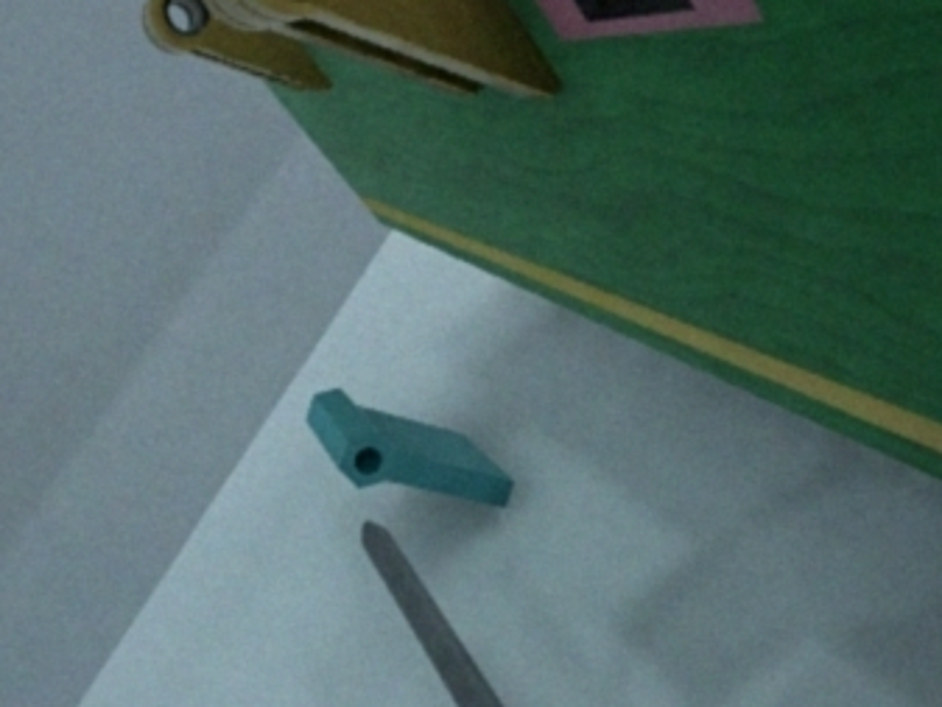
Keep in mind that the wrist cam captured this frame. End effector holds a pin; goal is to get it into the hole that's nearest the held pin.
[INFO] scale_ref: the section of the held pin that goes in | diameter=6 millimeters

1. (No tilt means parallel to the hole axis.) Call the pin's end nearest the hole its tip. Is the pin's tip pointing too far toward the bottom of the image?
No
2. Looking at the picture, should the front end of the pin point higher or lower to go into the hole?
lower
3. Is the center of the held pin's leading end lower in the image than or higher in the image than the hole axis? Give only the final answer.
Lower
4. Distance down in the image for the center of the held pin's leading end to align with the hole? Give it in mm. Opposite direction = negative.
-1.5
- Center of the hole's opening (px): (368, 461)
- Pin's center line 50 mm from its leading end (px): (447, 653)
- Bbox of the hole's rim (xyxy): [354, 447, 382, 474]
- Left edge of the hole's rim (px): (354, 462)
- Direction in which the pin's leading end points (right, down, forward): [-0.34, -0.39, 0.85]
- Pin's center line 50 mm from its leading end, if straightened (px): (442, 641)
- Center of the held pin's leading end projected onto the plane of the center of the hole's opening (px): (331, 471)
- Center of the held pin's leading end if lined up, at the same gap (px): (408, 513)
